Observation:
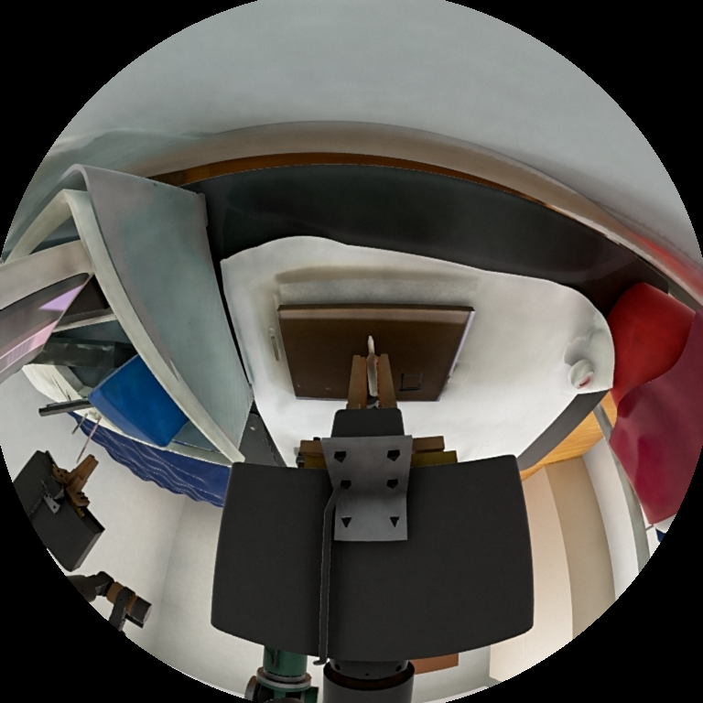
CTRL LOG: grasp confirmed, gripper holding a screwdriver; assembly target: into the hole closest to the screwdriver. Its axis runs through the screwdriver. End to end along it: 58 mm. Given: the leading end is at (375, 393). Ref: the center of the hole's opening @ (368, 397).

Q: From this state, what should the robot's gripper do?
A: Tilt the screwdriver's back end 5° away from the camera, pivoting on its leading end. Shift the screwdriver 5.5 mm left and 6.2 mm away from the camera. Then guide it straight in.
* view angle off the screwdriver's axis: 34°
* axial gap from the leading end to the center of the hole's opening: 11.2 mm
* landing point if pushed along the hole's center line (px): (375, 402)
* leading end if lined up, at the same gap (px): (367, 388)
